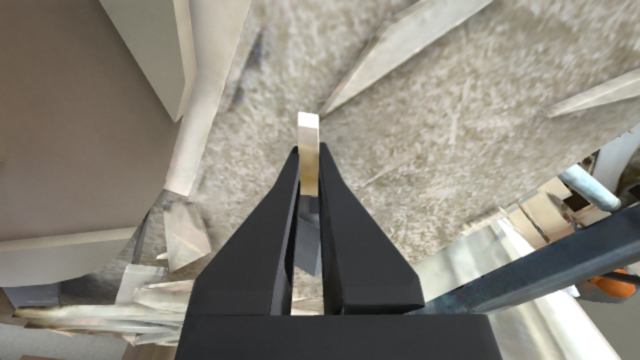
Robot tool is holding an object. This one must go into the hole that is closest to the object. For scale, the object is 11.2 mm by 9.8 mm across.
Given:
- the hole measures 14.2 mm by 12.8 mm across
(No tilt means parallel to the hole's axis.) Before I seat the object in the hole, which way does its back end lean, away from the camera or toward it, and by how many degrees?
Toward the camera, by 7.5 degrees.

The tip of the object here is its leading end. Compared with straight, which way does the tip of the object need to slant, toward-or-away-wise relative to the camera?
Toward the camera

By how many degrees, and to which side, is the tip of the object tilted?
3.4° to the right

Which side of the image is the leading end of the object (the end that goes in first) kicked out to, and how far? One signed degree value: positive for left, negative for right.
-3.4°

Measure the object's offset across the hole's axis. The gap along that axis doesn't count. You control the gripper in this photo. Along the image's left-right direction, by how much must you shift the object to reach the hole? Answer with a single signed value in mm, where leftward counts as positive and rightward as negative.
-7 mm

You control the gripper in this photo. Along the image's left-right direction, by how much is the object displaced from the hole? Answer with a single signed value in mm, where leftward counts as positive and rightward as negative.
+7 mm

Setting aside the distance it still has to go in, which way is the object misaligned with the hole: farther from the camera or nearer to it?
Farther

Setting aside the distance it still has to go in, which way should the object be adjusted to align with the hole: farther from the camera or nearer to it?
Nearer
